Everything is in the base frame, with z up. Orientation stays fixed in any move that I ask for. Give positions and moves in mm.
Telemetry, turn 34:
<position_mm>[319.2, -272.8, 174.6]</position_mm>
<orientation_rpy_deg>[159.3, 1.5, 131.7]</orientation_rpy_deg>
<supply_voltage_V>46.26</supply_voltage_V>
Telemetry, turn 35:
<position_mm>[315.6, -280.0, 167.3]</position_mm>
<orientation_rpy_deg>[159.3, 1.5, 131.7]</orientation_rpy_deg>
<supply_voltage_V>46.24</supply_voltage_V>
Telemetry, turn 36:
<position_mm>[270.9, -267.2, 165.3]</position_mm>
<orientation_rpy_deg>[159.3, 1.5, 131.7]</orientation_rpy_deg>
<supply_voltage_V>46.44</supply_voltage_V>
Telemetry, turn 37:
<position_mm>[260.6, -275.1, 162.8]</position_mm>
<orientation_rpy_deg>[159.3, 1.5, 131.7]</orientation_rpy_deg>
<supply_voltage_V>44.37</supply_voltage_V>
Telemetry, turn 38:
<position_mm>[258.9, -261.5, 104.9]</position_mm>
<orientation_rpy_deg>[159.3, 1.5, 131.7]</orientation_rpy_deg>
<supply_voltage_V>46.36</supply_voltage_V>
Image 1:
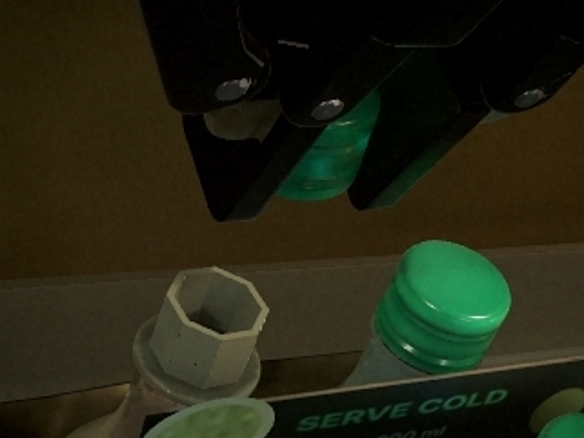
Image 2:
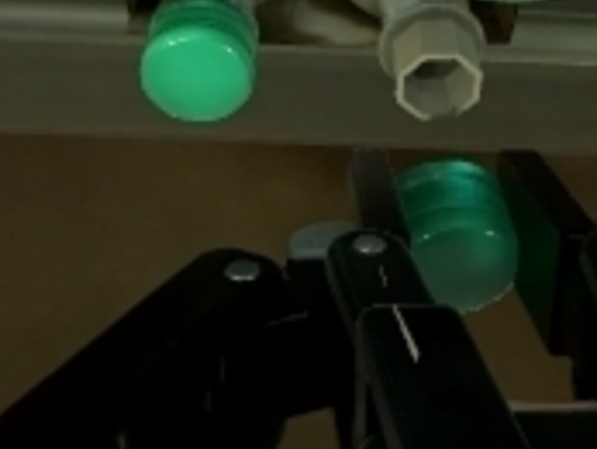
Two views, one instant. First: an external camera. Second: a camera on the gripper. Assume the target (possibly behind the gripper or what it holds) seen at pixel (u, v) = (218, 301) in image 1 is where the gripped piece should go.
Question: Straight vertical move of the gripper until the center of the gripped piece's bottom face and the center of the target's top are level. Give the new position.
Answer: [258.9, -261.5, 69.5]

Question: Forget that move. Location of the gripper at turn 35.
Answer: [315.6, -280.0, 167.3]

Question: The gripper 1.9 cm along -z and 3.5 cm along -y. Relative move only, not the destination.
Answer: [0.0, -35.0, -19.0]
